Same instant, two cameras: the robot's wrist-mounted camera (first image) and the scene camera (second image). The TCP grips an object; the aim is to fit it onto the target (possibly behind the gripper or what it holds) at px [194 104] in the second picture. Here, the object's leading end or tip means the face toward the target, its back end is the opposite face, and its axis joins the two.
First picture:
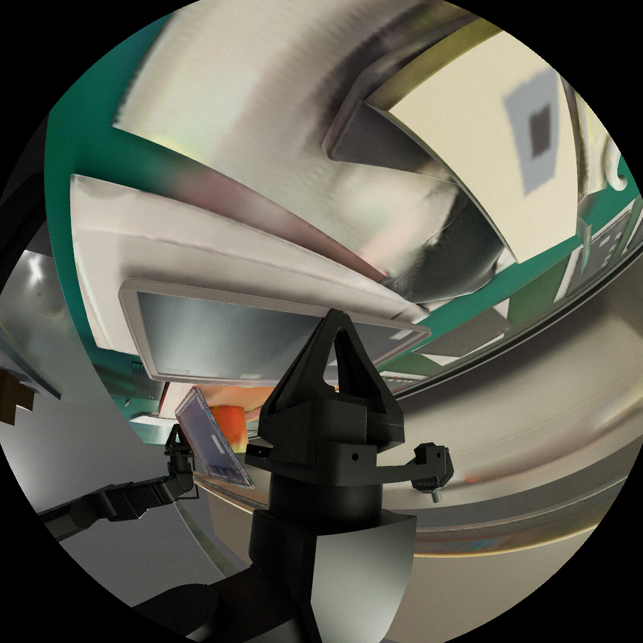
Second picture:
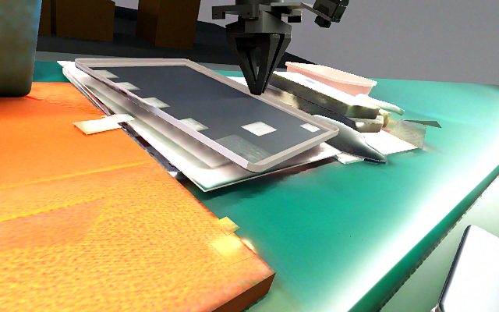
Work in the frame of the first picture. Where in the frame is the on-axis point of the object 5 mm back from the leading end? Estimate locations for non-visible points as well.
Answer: [280, 359]

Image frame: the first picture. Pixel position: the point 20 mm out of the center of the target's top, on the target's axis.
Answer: [254, 352]

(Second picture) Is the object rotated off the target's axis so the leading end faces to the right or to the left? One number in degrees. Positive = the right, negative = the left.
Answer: 0

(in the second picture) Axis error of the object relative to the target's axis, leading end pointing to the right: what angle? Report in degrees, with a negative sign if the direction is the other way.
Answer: 0

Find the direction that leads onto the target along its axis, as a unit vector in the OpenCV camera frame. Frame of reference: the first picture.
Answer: [-0.17, -0.86, 0.48]

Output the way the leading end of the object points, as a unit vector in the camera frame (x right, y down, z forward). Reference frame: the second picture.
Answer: [-0.24, 0.86, 0.44]

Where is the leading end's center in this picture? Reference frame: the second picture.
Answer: [208, 101]

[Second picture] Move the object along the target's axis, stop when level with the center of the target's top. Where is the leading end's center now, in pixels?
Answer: [205, 114]

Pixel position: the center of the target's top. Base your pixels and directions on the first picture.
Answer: [253, 331]

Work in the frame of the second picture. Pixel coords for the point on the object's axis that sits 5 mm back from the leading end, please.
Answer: [208, 97]

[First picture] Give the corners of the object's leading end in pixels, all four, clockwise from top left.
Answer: [120, 274], [431, 326], [340, 379], [151, 372]

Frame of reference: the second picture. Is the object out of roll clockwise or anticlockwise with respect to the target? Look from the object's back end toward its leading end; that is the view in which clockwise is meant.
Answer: Anticlockwise

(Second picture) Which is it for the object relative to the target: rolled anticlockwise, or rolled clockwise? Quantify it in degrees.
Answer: Anticlockwise, 9°

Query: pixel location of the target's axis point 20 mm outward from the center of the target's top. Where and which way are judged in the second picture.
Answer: [197, 88]

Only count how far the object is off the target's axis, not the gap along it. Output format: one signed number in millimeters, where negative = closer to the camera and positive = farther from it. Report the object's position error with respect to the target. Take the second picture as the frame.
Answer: -25.5

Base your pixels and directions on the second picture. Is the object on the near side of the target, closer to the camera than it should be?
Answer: Yes

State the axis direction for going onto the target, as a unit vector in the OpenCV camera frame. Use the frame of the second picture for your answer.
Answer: [-0.25, 0.87, 0.43]

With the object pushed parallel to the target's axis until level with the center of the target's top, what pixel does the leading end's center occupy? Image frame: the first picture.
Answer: [278, 339]

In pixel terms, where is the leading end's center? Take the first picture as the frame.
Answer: [279, 354]

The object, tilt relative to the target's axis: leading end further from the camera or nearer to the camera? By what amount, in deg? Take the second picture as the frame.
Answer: Further, 1°

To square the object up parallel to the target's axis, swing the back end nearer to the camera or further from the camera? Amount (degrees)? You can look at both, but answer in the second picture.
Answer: Further, 1°

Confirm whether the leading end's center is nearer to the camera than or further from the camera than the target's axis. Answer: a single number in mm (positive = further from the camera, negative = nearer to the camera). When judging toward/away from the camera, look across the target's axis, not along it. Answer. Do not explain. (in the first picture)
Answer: 18.7
